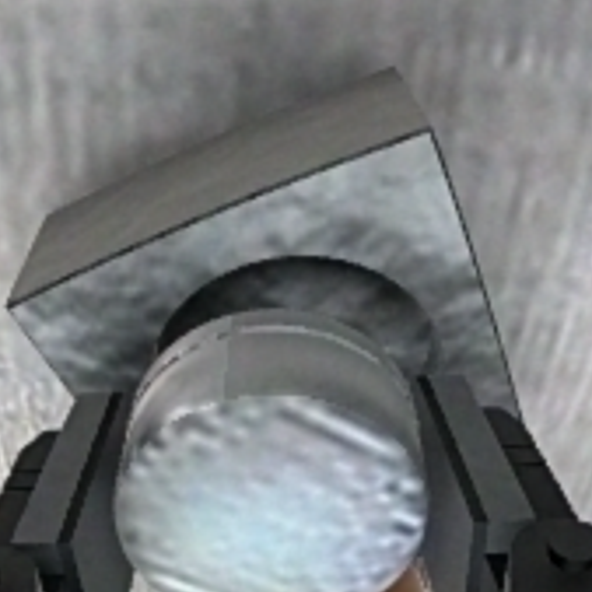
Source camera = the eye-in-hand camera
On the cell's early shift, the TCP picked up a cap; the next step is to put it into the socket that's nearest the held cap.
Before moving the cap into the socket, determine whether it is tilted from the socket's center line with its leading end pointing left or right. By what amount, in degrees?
0°
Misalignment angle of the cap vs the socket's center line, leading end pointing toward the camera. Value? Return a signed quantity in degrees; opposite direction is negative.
-7
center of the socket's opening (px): [298, 385]
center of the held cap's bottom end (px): [273, 438]
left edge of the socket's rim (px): [151, 395]
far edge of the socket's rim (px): [303, 489]
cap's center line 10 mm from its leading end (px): [274, 482]
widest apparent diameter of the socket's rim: 295 px
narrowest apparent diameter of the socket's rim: 232 px
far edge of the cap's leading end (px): [281, 543]
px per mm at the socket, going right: 6.5
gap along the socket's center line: 12.2 mm
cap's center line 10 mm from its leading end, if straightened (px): [275, 488]
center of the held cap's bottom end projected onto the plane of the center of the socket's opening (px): [271, 385]
